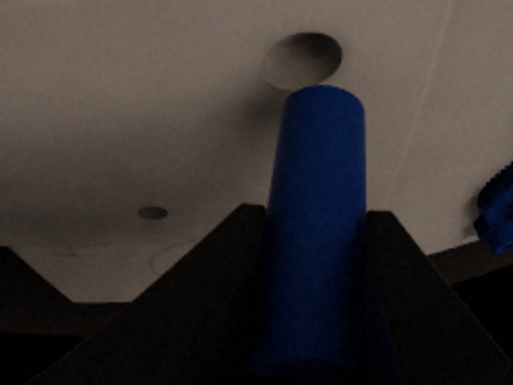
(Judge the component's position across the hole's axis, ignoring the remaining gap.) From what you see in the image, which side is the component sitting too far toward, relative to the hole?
The right
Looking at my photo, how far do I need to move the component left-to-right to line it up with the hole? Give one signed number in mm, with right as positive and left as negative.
-1.3 mm
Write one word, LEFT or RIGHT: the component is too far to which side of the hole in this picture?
RIGHT
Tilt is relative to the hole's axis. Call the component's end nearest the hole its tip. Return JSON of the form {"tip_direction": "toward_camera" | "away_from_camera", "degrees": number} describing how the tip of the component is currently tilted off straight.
{"tip_direction": "away_from_camera", "degrees": 8}
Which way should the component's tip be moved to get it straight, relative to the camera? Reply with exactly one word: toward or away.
toward
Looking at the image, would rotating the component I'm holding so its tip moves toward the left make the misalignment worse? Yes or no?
No
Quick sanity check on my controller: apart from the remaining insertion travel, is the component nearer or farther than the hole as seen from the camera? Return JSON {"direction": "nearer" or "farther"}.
{"direction": "farther"}
